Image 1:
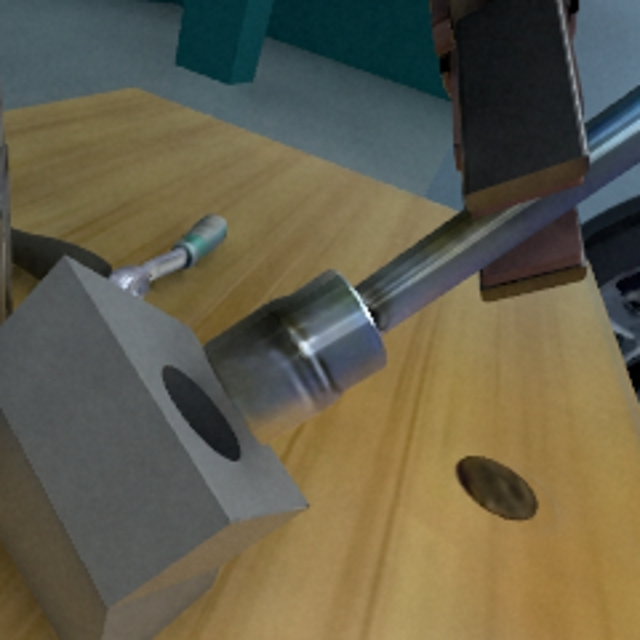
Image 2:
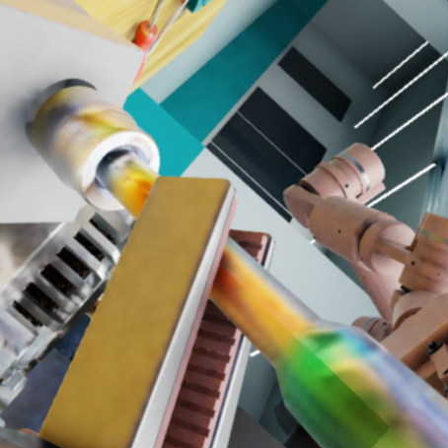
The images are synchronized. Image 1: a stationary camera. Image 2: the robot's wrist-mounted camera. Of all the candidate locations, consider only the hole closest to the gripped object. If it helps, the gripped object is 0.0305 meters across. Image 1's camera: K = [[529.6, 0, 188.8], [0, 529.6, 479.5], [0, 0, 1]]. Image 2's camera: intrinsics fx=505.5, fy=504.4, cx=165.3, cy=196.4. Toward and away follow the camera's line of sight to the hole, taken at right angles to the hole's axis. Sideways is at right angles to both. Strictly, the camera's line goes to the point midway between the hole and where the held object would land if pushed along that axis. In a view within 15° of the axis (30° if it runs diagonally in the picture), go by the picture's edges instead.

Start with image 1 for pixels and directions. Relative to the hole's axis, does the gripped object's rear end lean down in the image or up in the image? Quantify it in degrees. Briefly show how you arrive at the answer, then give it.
Leading end at x=234, y=395
50 mm back along its center line: x=413, y=283
If it were straight, that would be at x=403, y=257
The difference has a component of 26.8 px down in the image
At about 4.31 px/mm, that's 26.8 / 4.31 = 6.2 mm
Its rear end leans asin(6.2 / 50) = 7° that way, so its leading end points up in the image
So: down, 7 deg

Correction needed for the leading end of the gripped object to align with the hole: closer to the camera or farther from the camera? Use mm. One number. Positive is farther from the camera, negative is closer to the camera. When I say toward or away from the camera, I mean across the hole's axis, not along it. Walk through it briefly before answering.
Image 1: leading end at x=234, y=395, hole at x=203, y=412
Image 2: leading end at x=73, y=127, hole at x=65, y=119
Let g be the gap along the axis, d the offset away from image 1's camera, and s the offset downward in image 1
s ≈ 1.7 mm
In image 1 it looks 9.1 mm out along the axis: 0.96 g + 0.27 d = 9.1
In image 2 it looks 0.3 mm across the axis (down is positive): 0.74 d - 0.68 s = 0.3
Solving: g = 8.9 mm, d = 2.0 mm
So: -2.0

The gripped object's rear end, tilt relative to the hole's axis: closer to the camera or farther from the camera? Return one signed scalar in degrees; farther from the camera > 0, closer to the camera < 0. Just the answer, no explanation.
+7
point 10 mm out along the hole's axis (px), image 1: x=232, y=389
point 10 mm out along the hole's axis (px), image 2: x=79, y=132
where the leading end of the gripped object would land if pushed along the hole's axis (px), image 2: x=61, y=116
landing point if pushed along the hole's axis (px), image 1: x=208, y=416

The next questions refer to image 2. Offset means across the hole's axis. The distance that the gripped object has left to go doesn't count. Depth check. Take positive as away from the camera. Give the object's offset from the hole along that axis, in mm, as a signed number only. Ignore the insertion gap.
-2.6

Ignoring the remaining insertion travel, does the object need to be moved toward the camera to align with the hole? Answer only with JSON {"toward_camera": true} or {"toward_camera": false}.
{"toward_camera": false}
